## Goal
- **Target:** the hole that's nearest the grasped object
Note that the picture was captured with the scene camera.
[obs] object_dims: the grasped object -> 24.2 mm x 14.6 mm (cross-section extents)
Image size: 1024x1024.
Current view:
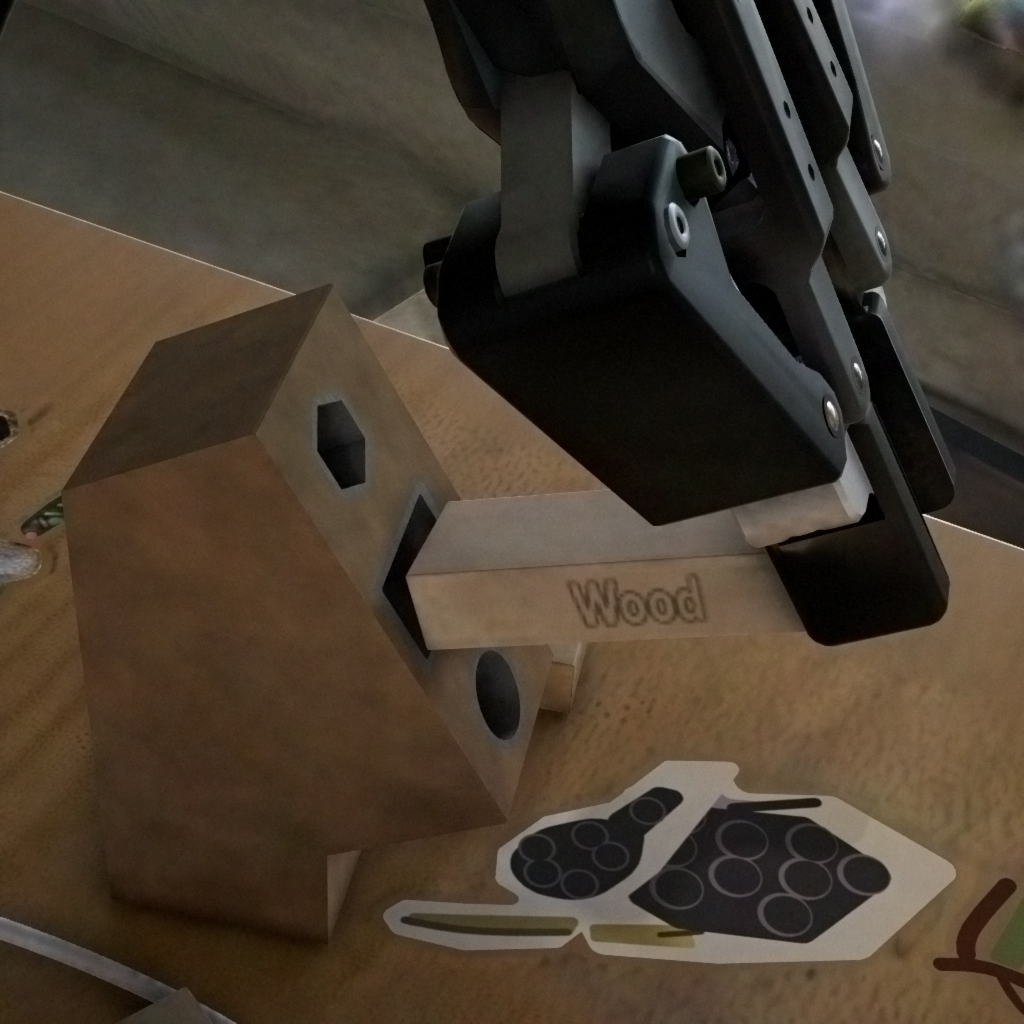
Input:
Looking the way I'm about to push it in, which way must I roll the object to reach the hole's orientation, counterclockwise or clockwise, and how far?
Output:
Counterclockwise, 8°.

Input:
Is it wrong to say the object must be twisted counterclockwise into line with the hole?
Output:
No

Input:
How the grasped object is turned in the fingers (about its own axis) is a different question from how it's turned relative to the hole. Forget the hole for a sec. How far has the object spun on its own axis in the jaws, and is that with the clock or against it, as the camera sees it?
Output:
7 degrees with the clock

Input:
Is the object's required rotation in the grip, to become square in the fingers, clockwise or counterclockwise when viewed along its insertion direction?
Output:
Counterclockwise

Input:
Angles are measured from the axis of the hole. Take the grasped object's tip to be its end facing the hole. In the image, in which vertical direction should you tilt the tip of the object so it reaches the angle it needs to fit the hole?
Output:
Down

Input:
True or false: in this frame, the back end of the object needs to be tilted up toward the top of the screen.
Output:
True

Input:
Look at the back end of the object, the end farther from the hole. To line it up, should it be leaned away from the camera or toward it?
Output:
Toward it

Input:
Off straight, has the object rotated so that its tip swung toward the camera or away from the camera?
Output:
Toward the camera

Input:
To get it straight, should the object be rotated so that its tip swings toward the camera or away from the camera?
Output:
Away from the camera
